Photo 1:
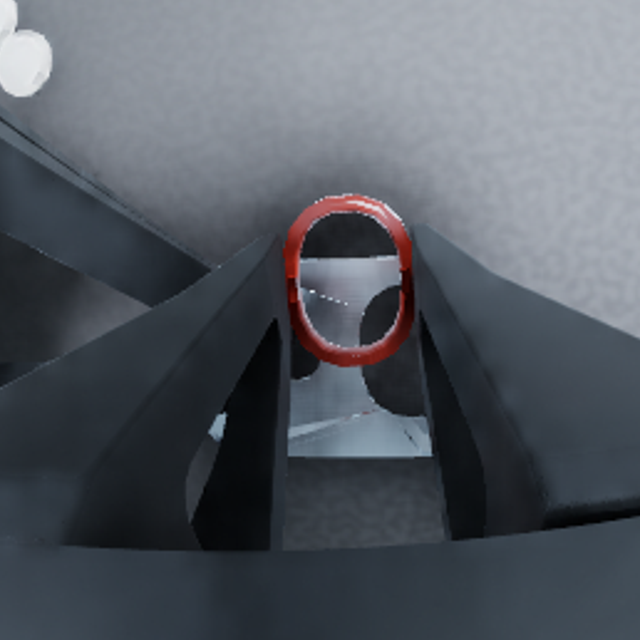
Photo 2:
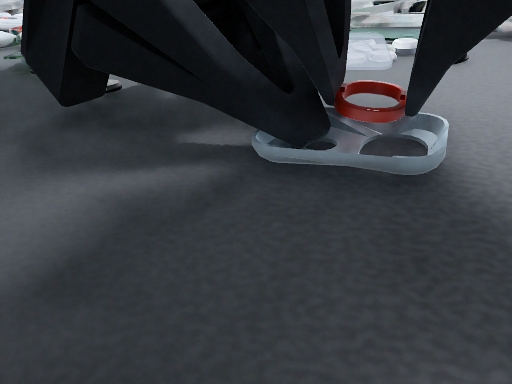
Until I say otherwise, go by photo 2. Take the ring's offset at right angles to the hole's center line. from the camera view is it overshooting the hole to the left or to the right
to the right
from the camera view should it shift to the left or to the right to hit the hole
to the left
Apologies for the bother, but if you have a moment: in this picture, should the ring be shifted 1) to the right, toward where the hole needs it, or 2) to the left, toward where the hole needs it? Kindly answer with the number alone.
2
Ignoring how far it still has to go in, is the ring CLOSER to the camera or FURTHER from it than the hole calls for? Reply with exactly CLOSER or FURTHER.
FURTHER
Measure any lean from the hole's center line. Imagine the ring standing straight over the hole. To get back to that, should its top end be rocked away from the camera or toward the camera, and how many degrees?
Away from the camera, 2 degrees.
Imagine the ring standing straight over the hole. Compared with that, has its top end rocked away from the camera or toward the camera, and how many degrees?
Toward the camera, 2 degrees.
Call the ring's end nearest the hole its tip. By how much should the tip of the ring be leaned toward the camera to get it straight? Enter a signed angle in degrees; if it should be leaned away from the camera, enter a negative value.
2°
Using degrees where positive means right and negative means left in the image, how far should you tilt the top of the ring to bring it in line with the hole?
-5°
